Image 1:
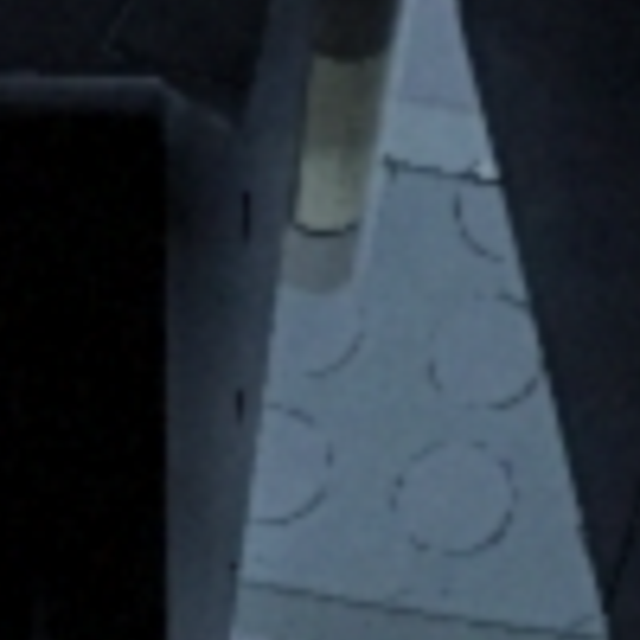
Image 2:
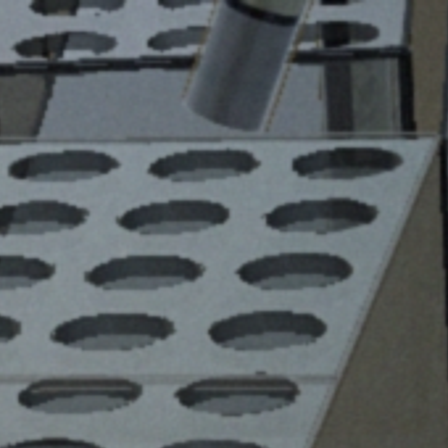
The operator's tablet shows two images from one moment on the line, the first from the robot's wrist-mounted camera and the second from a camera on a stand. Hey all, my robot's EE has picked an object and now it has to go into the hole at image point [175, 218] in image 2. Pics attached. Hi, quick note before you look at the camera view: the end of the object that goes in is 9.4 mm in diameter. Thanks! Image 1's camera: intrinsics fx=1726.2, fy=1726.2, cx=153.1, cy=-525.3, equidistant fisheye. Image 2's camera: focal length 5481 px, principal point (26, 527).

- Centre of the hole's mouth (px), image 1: (302, 319)
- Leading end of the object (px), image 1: (316, 254)
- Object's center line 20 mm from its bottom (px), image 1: (330, 152)
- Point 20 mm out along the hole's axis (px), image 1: (305, 308)
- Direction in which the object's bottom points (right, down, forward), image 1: [0.02, 0.79, 0.61]
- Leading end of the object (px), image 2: (224, 115)
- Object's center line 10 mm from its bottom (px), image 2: (255, 27)
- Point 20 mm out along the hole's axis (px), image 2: (163, 33)
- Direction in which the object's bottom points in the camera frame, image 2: [-0.31, 0.89, 0.35]
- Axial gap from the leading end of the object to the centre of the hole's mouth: 11.1 mm
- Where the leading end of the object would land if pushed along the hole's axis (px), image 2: (230, 217)
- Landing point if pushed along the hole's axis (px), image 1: (314, 263)
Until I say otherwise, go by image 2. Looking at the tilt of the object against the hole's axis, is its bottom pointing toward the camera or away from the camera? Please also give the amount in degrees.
2° away
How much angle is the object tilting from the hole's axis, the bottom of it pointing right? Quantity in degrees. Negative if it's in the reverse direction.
-22
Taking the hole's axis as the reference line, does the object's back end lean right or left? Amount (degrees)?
22° right
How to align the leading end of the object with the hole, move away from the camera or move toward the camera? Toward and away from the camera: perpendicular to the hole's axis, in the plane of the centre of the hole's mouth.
Away
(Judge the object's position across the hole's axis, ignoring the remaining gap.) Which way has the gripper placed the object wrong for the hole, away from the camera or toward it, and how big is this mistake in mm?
Toward the camera, 1.0 mm.
